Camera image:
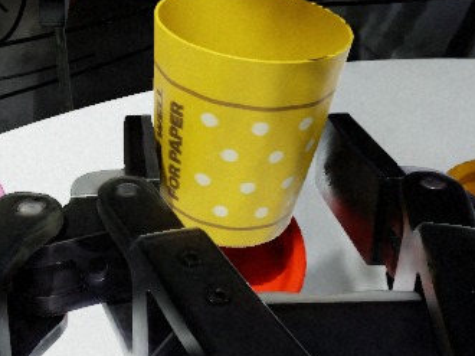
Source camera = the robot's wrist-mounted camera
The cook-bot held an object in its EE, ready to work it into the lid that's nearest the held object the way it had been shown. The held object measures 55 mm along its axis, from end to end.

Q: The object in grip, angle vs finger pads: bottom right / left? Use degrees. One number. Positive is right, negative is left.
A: -4
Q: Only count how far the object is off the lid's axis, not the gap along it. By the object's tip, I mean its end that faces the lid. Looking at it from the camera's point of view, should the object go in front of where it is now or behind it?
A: front
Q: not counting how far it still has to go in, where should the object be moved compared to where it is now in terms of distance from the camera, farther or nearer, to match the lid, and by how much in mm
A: nearer, 7.3 mm
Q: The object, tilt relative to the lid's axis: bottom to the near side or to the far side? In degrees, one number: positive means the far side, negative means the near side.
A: -22
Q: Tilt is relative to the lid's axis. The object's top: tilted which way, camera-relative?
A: Away from the camera.
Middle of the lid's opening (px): (215, 244)
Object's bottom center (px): (221, 203)
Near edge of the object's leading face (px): (209, 247)
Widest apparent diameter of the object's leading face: 137 px
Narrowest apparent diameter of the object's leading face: 83 px
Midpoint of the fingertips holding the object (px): (230, 144)
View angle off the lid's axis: 27°
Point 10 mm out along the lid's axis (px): (219, 227)
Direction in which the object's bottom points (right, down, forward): [-0.05, 0.89, 0.46]
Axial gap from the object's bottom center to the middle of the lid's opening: 9.9 mm
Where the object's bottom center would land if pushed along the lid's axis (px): (217, 220)
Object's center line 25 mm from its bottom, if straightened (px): (233, 153)
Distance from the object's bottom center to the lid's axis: 7.4 mm
